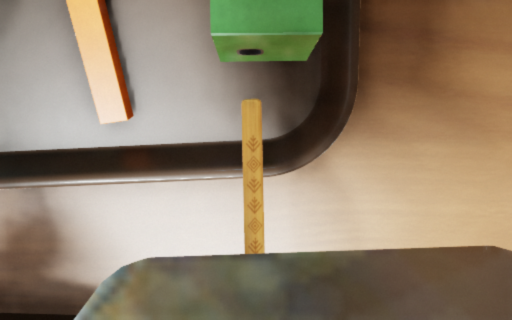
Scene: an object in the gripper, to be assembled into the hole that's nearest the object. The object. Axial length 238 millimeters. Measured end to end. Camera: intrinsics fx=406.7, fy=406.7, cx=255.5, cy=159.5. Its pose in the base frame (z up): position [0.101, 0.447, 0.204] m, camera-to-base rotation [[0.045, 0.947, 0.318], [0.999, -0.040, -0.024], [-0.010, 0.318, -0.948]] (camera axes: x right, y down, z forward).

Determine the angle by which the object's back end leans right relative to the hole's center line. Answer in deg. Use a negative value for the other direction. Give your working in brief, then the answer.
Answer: Leading end at (251, 99)
30 mm back along its center line: (253, 186)
If it were straight, that would be at (252, 186)
The difference has a component of 0.7 px right
At about 2.89 px/mm, that's 0.7 / 2.89 = 0.2 mm
Its back end leans asin(0.2 / 30) = 0° that way
So: 0
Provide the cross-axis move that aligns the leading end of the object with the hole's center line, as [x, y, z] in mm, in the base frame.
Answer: [1.0, -0.3, -3.2]
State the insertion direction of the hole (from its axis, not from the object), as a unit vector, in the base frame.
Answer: [-0.95, 0.03, -0.30]
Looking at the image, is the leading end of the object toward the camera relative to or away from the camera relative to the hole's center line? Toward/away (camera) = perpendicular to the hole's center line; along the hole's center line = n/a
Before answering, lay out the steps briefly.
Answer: Leading end at (251, 99), hole at (250, 52)
Gap along the axis ≈ 17.2 mm
Pushed straight in, it lands at (250, 49)
Its miss has a component of 2.4 px toward the camera
Scale that way ≈ 0.73 px/mm
Offset = 2.4 / 0.73 = 3.3 mm
So: Toward
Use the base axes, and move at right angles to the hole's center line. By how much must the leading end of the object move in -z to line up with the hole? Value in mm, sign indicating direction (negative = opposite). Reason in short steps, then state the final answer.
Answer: Move right ≈ -0.2 mm, along [0.04, 1.00, -0.02]
Move away from the camera ≈ 3.4 mm, along [0.30, -0.03, -0.95]
z: -0.2 × -0.02 + 3.4 × -0.95 = -3.2 mm
So: +3.2
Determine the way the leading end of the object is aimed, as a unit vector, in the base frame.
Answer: [-0.95, 0.02, -0.32]
